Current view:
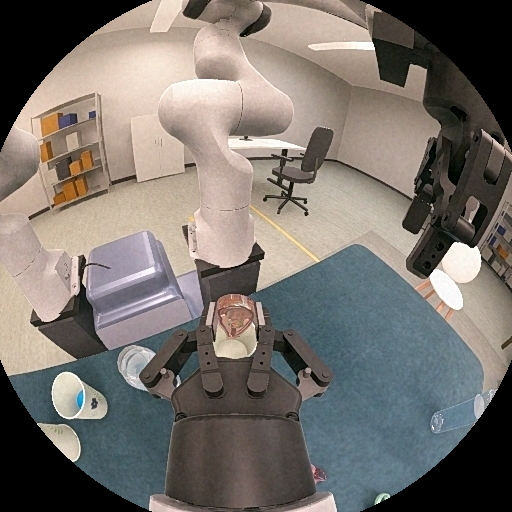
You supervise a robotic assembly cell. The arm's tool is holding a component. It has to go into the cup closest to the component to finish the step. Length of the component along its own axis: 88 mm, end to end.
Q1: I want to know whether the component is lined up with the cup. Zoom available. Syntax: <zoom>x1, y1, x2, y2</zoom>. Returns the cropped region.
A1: <zoom>190, 290, 300, 400</zoom>
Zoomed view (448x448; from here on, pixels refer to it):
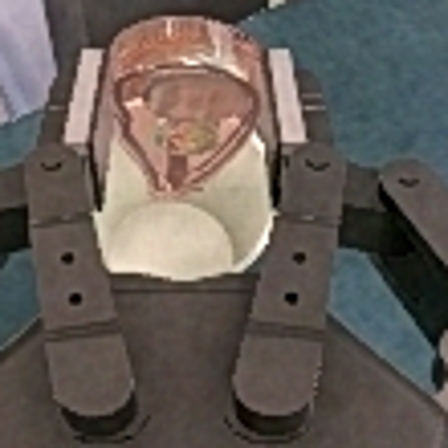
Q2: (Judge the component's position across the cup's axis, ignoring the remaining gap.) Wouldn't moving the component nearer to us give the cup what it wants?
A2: No
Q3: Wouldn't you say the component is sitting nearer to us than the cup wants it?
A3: Yes
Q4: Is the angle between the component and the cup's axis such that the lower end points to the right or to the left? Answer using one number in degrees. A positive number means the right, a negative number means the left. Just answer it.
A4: -3
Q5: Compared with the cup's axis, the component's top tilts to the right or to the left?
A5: Right
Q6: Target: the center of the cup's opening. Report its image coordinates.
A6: [168, 189]
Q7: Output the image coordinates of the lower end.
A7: [165, 186]
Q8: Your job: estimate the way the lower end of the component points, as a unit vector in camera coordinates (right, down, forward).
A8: [-0.16, 0.73, 0.66]
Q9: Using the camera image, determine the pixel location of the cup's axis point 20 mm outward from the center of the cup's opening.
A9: [168, 164]
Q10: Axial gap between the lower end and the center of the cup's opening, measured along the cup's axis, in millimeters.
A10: Can't tell exactly at this size: probably 10 to 39 mm. A closer look would help.
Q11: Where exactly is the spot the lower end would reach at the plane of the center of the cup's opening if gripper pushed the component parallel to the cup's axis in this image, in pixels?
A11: [166, 203]
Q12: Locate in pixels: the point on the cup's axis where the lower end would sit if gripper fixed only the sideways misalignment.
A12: [168, 171]
